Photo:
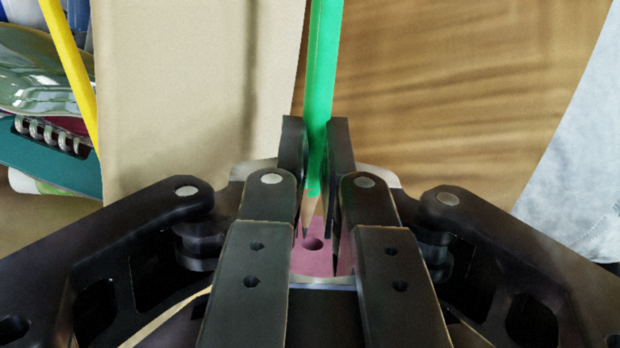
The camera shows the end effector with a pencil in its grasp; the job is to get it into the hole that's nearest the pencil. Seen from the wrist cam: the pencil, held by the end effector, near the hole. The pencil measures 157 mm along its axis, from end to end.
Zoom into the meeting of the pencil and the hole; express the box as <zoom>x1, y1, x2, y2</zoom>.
<zoom>260, 160, 360, 260</zoom>
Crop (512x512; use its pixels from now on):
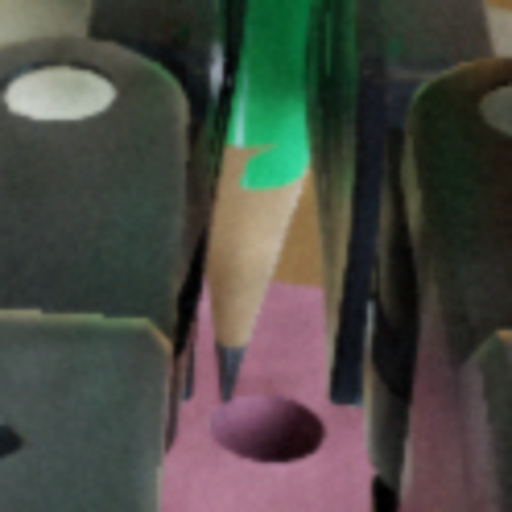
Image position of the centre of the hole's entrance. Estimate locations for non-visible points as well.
(266, 428)
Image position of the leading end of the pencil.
(225, 401)
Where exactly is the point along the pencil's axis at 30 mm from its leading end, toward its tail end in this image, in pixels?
(258, 47)
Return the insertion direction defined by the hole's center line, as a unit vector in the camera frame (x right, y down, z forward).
[-0.07, 0.89, 0.45]
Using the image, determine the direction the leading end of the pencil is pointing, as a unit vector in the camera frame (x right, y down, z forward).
[-0.08, 0.84, 0.54]
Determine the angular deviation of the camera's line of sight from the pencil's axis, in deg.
49.7°
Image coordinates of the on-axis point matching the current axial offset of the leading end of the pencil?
(268, 405)
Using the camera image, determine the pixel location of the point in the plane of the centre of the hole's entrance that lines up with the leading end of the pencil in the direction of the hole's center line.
(223, 424)
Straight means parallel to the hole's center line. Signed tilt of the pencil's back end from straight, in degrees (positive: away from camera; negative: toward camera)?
-5.8°
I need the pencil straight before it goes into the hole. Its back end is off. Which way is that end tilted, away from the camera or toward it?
Toward the camera.
